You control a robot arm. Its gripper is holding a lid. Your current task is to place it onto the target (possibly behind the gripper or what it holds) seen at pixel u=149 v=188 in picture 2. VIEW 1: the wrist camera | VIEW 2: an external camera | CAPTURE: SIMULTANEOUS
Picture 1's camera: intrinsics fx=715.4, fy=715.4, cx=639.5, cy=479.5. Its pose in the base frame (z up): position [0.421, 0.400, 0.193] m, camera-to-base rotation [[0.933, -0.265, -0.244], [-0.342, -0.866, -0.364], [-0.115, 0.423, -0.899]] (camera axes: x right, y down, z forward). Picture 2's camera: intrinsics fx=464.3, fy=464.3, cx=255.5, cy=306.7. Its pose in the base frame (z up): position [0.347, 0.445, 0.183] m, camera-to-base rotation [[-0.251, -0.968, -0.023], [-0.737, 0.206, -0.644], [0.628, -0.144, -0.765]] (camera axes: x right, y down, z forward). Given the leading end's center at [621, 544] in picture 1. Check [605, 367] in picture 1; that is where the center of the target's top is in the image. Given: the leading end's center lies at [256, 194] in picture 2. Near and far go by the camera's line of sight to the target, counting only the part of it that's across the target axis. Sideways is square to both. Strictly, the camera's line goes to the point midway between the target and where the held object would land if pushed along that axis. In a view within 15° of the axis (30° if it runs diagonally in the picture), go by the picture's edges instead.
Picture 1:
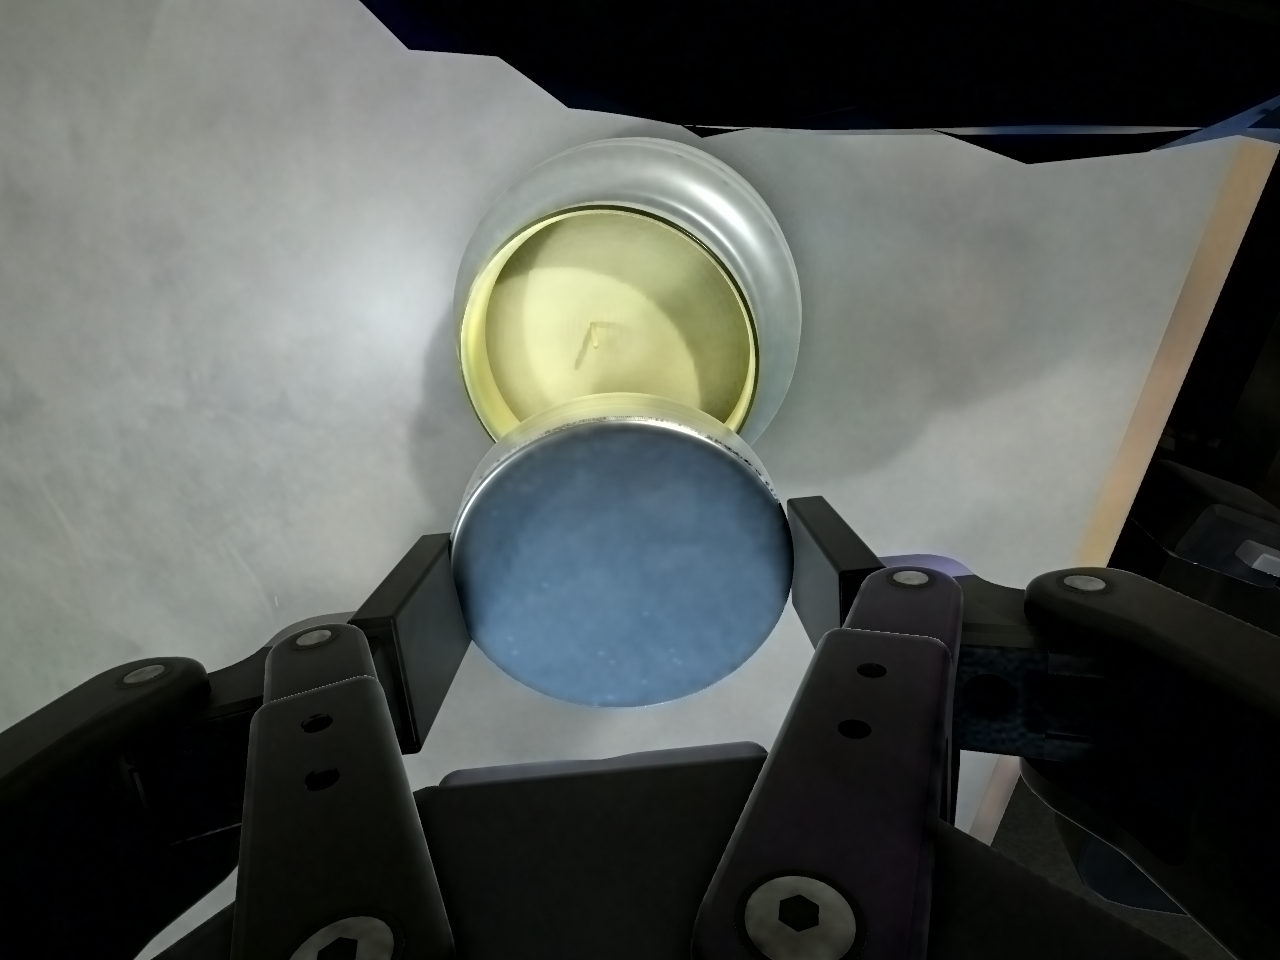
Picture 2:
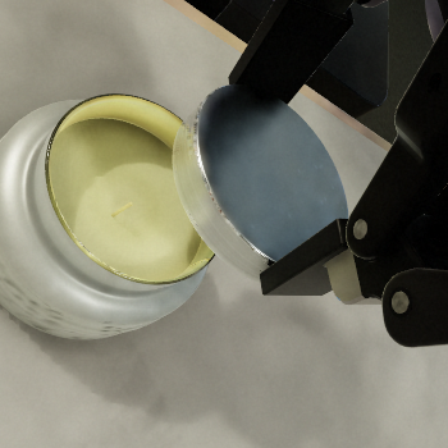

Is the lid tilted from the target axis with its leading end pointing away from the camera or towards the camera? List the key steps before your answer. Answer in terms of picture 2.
If it were straight, the lid would be seen about 45° from end-on
It's seen about 51° from end-on
Its rear end leans 51 - 45 = 6° away from the camera, so its leading end points towards the camera
=> towards
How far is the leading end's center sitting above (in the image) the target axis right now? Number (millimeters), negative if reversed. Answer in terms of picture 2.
-18.8
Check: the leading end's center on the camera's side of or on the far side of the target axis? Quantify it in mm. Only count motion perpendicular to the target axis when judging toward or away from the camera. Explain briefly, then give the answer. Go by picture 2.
Picture 2: leading end at [256, 194], target at [149, 188]
Picture 1: leading end at [621, 544], target at [605, 367]
Let g be the gap along the axis, d the offset away from picture 2's camera, and s the offset downward in picture 2
s ≈ 18.8 mm
In picture 2 it looks 26.9 mm out along the axis: 0.57 g + 0.82 d - 0.09 s = 26.9
In picture 1 it looks 19.8 mm across the axis (right is positive): 0.95 d - 0.32 s = 19.8
Solving: g = 11.1 mm, d = 27.2 mm
=> far side, 27.2 mm
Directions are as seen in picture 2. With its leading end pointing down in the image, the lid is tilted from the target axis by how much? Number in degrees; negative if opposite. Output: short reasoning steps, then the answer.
Leading end at [256, 194]
10 mm back along its center line: [277, 180]
If it were straight, that would be at [277, 184]
The difference has a component of 3.4 px up in the image
At about 3.26 px/mm, that's 3.4 / 3.26 = 1.0 mm
Its rear end leans asin(1.0 / 10) = 6° that way, so its leading end points down in the image
=> +6
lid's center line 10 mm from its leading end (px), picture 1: [622, 572]
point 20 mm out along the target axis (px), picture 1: [586, 400]
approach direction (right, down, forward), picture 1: [0.12, -0.42, 0.90]
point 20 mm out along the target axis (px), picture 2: [182, 163]
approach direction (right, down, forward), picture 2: [-0.63, 0.14, 0.76]
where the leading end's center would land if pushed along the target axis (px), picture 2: [236, 205]
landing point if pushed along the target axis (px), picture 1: [628, 518]
